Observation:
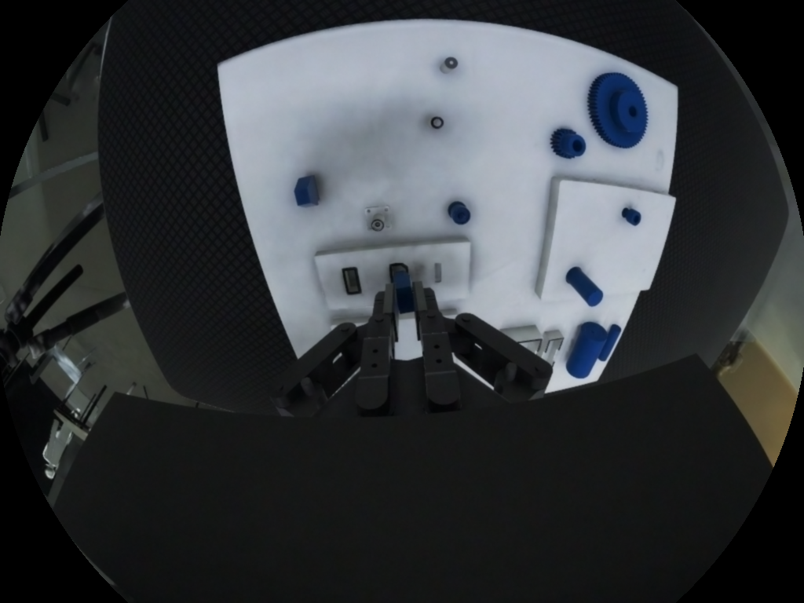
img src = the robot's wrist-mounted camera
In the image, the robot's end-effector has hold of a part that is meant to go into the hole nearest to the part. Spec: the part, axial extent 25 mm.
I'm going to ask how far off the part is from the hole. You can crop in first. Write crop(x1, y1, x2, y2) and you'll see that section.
crop(350, 240, 450, 340)
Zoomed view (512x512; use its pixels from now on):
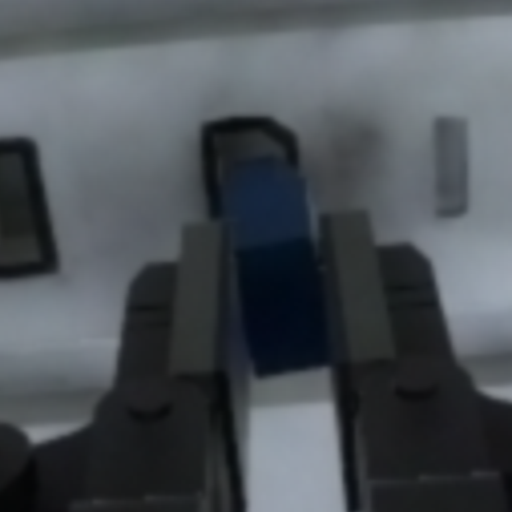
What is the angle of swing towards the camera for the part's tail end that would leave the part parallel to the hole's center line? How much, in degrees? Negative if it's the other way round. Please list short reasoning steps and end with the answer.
Leading end at (276, 208)
20 mm back along its center line: (281, 287)
If it were straight, that would be at (282, 286)
The difference has a component of 1.7 px farther from the camera
At about 6.3 px/mm, that's 1.7 / 6.3 = 0.3 mm
Its tail end leans asin(0.3 / 20) = 1° that way, so its leading end points closer to the camera
=> +1
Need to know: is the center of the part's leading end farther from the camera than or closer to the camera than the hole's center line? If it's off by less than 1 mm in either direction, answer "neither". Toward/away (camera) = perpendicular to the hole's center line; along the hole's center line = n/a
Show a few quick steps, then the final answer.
Leading end at (276, 208), hole at (254, 187)
Gap along the axis ≈ 6.1 mm
Pushed straight in, it lands at (274, 187)
Its miss has a component of 2.1 px farther from the camera
Scale that way ≈ 5.89 px/mm
Offset = 2.1 / 5.89 = 0.4 mm
=> neither
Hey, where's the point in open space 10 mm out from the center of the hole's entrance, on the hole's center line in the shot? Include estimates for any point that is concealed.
(256, 222)
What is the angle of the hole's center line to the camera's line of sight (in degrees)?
30
